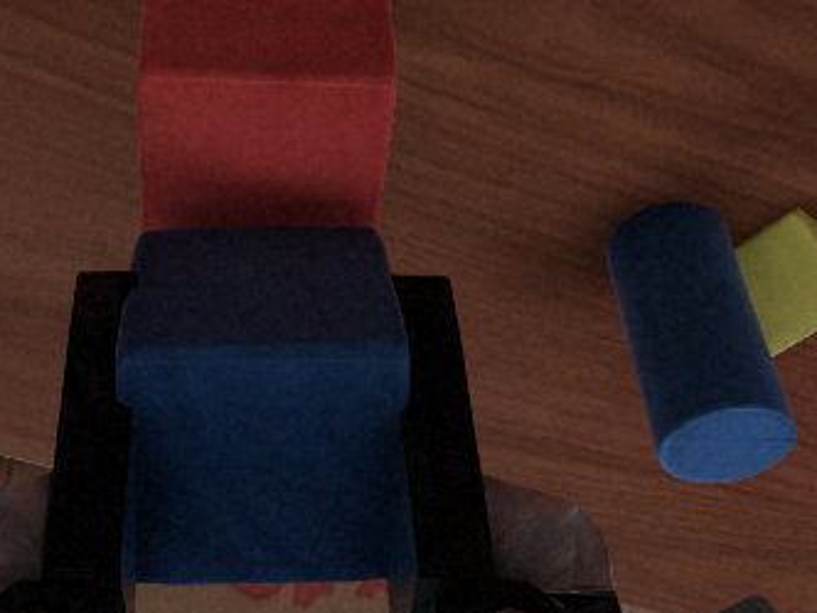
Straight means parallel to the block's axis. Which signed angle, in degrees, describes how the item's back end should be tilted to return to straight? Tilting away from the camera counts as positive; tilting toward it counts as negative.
+22°
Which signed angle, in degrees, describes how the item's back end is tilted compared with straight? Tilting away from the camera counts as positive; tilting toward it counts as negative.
-22°
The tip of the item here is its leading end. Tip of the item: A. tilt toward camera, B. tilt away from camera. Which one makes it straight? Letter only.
A
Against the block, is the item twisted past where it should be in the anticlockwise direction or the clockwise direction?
anticlockwise
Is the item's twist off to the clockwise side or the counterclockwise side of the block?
counterclockwise
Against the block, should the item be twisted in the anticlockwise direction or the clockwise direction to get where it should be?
clockwise
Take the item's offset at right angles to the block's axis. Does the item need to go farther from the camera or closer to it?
Closer to the camera, by 4.3 mm.
